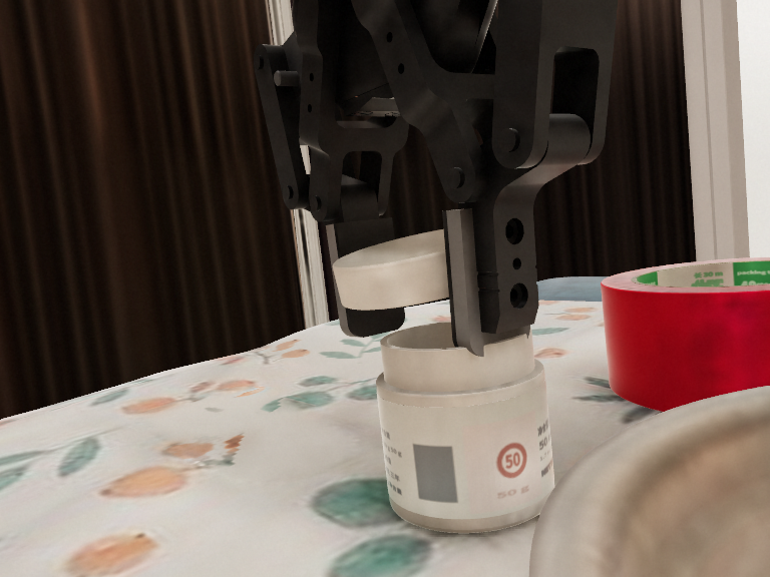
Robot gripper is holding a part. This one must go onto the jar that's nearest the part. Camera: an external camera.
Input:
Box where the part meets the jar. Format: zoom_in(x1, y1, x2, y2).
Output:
zoom_in(290, 70, 650, 430)
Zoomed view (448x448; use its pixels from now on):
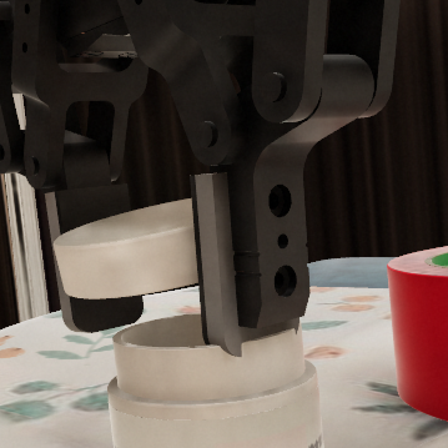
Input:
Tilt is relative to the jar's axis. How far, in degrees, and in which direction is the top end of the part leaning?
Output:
6.1° to the left
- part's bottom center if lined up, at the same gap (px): (199, 267)
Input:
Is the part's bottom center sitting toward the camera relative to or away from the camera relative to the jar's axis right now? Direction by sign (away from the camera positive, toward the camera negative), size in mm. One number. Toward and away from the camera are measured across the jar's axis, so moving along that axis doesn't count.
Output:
8.9
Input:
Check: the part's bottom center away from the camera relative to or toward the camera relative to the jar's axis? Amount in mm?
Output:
8.9 mm away
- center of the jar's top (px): (205, 327)
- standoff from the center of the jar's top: 13.9 mm
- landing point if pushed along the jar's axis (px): (174, 323)
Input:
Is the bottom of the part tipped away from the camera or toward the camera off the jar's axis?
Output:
away
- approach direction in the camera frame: [0.11, 0.99, 0.11]
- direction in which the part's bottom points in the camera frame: [0.22, 0.96, 0.18]
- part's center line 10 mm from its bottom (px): (159, 225)
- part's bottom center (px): (168, 266)
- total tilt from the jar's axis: 7.8°
